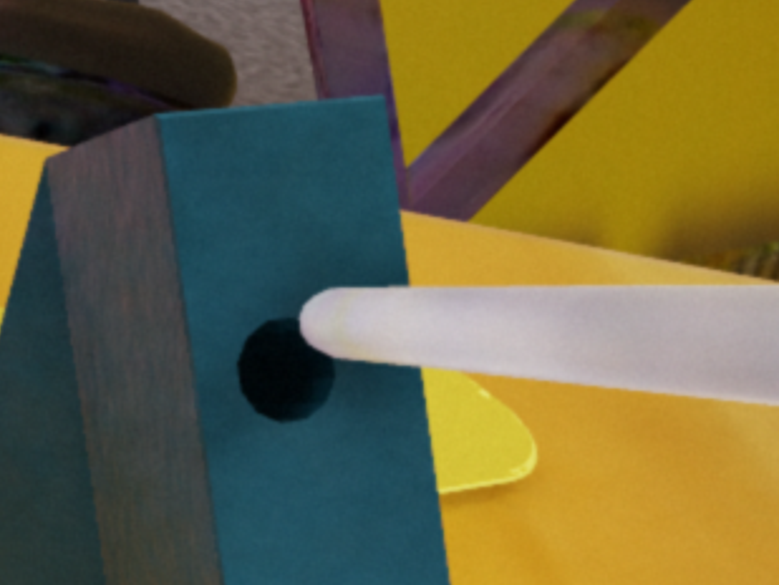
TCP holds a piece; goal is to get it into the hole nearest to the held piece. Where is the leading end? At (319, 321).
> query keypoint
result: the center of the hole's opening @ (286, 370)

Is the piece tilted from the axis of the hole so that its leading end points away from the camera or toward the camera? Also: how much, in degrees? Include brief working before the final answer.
If it were straight, the piece would be seen about 23° from end-on
It's seen about 26° from end-on
Its rear end leans 26 - 23 = 3° away from the camera, so its leading end points toward the camera
=> Toward, 3°

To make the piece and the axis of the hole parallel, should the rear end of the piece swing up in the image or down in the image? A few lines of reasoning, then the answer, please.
Leading end at (319, 321)
30 mm back along its center line: (536, 332)
If it were straight, that would be at (518, 297)
The difference has a component of 36.3 px down in the image
At about 16.78 px/mm, that's 36.3 / 16.78 = 2.2 mm
Its rear end leans asin(2.2 / 30) = 4° that way, so its leading end points up in the image
=> Up

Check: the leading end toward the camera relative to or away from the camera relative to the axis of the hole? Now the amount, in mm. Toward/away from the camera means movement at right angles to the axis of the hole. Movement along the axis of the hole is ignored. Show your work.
Leading end at (319, 321), hole at (286, 370)
Gap along the axis ≈ 0.5 mm
Pushed straight in, it lands at (316, 321)
Its miss has a component of 33.8 px away from the camera
Scale that way ≈ 12.89 px/mm
Offset = 33.8 / 12.89 = 2.6 mm
=> Away, 2.6 mm

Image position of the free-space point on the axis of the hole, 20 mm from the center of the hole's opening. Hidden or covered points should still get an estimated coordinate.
(407, 361)

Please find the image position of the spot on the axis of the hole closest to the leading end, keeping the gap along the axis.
(289, 369)
